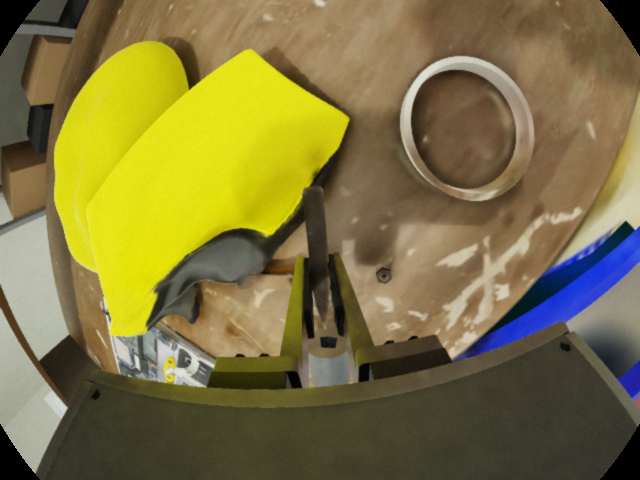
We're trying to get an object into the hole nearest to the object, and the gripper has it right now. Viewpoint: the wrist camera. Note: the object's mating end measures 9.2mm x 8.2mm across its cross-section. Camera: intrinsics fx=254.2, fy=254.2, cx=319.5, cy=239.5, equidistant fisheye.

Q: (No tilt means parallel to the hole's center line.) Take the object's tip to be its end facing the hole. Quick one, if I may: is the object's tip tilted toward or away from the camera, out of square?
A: Away
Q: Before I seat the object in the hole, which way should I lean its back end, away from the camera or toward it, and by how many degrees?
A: Away from the camera, by 16 degrees.
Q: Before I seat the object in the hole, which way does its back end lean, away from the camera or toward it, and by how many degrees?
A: Toward the camera, by 16 degrees.
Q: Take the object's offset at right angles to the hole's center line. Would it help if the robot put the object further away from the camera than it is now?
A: Yes
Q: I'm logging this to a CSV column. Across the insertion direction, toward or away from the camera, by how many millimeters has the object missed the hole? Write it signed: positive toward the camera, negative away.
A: 2
